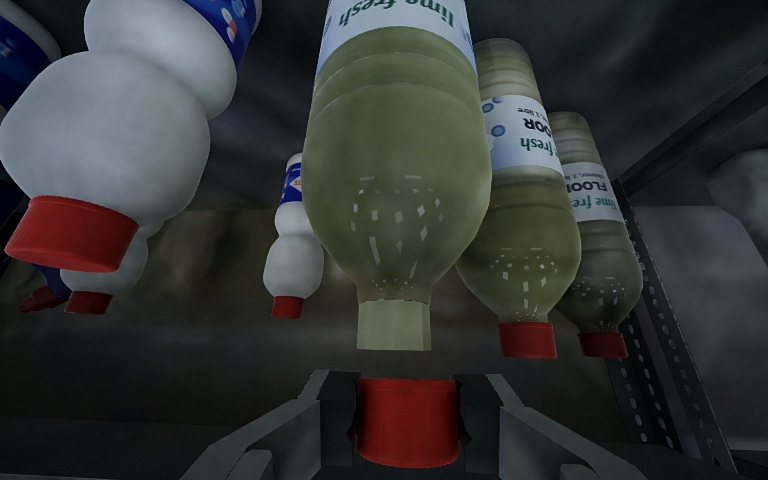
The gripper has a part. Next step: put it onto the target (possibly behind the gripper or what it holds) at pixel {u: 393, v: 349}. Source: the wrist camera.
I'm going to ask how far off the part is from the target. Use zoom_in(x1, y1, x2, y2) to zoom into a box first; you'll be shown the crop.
zoom_in(340, 320, 500, 480)
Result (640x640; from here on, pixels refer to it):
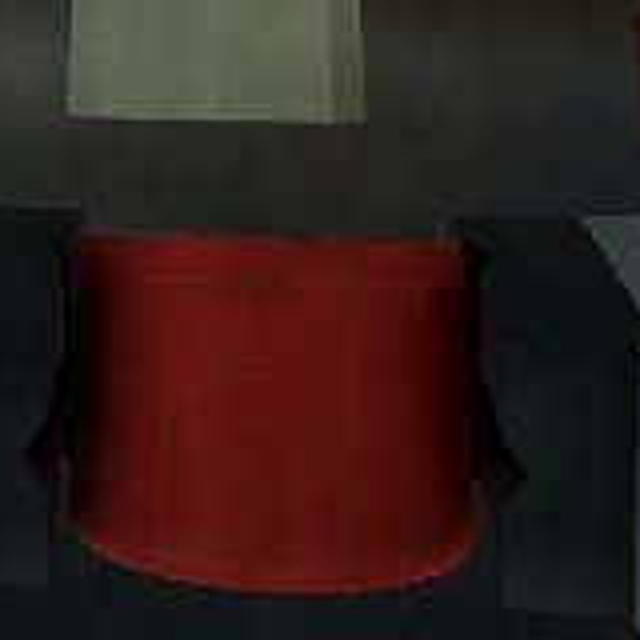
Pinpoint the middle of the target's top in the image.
(213, 119)
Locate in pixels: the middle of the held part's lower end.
(264, 236)
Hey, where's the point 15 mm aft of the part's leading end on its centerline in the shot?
(268, 468)
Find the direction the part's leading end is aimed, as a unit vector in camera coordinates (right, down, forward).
[0.02, -0.88, 0.47]
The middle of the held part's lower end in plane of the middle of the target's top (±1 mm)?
no
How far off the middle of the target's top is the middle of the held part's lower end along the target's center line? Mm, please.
9 mm
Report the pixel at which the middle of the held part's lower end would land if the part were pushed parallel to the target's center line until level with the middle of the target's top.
(263, 120)
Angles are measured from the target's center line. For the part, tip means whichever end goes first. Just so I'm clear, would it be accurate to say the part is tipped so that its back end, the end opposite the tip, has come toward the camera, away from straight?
Yes
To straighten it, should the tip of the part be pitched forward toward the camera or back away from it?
The tip should be pitched forward toward the camera.
